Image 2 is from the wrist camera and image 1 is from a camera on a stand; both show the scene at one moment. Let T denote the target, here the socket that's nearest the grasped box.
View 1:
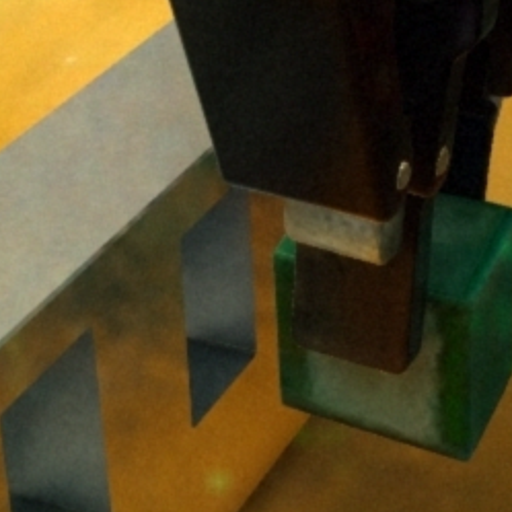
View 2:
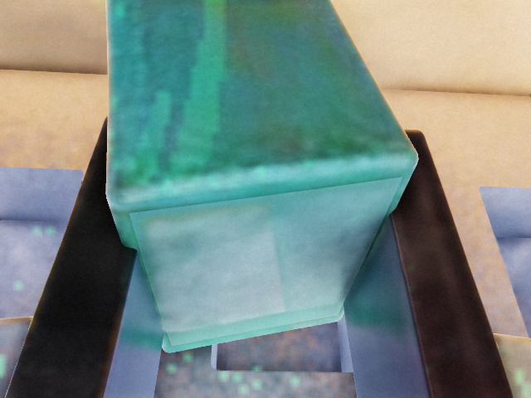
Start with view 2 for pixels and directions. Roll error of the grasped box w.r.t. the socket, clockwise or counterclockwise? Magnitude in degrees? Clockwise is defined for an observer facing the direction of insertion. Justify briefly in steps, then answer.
Across its leading end, its midline runs from [153, 240] to [306, 218]
Matched to the socket, that would run from [154, 226] to [309, 231]
So it's rolled about 12° counterclockwise
Answer: 12° counterclockwise

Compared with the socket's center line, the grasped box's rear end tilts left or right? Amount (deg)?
1° left

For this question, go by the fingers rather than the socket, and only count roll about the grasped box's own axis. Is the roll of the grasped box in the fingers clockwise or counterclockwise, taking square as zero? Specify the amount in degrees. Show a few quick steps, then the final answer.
Across its leading end, its midline runs from [153, 240] to [306, 218]
Square in the fingers, that would run from [154, 226] to [309, 231]
So it's rolled about 12° counterclockwise
Answer: 12° counterclockwise

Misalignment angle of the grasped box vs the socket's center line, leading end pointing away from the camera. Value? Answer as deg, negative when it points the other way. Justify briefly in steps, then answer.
If it were straight, the grasped box would be seen about 30° from end-on
It's seen about 34° from end-on
Its rear end leans 34 - 30 = 4° farther from the camera, so its leading end points closer to the camera
Answer: -4

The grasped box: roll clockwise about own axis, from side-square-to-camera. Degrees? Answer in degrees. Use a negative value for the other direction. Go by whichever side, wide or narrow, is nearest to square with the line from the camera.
-9
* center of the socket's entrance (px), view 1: [220, 300]
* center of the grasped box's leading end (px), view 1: [301, 285]
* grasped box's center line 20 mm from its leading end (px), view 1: [399, 312]
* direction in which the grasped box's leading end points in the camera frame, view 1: [-0.86, -0.23, 0.45]
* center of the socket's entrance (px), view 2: [288, 261]
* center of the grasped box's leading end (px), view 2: [232, 229]
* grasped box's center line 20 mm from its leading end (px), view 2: [232, 150]
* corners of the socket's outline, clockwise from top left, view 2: [222, 175], [348, 180], [372, 373], [208, 370]
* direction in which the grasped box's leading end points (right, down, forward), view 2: [-0.06, 0.62, 0.79]
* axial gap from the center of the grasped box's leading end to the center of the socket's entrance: 11.8 mm
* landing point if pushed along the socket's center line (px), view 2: [232, 258]
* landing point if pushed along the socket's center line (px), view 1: [246, 274]

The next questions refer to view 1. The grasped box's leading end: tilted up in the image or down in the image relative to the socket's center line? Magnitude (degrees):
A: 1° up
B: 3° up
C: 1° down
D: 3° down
B

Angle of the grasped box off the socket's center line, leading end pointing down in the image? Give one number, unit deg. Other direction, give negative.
-3
